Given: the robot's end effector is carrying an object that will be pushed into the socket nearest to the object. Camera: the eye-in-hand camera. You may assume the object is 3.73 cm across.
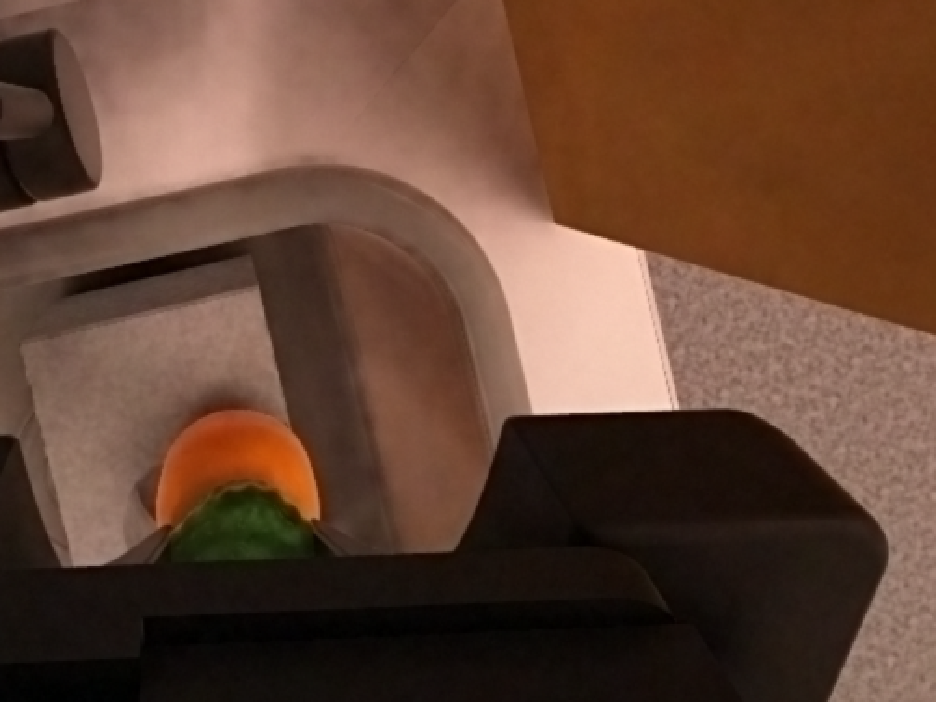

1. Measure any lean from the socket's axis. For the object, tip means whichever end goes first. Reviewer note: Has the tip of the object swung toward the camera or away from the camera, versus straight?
The tip has swung 4° away from the camera.
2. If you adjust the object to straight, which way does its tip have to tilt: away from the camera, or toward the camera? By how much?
Toward the camera, 4 degrees
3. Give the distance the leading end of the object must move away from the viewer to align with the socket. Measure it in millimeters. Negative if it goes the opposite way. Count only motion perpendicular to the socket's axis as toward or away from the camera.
16.2
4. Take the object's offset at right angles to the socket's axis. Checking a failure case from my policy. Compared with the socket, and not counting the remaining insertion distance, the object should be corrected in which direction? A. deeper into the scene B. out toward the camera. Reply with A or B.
A
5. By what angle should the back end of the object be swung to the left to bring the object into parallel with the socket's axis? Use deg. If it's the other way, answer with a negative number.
0
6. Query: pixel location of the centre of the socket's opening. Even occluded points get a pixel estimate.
(196, 525)
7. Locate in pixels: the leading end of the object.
(237, 483)
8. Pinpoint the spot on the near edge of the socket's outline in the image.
(197, 451)
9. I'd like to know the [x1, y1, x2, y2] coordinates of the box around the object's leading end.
[161, 408, 312, 561]
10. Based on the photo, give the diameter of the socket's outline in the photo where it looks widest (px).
147 px
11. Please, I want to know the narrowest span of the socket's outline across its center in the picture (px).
144 px
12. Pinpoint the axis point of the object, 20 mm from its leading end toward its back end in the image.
(238, 524)
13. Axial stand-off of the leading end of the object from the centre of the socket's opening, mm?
10.1 mm
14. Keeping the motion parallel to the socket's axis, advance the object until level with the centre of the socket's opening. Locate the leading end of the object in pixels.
(236, 463)
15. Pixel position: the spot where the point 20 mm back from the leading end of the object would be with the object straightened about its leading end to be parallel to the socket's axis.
(239, 531)
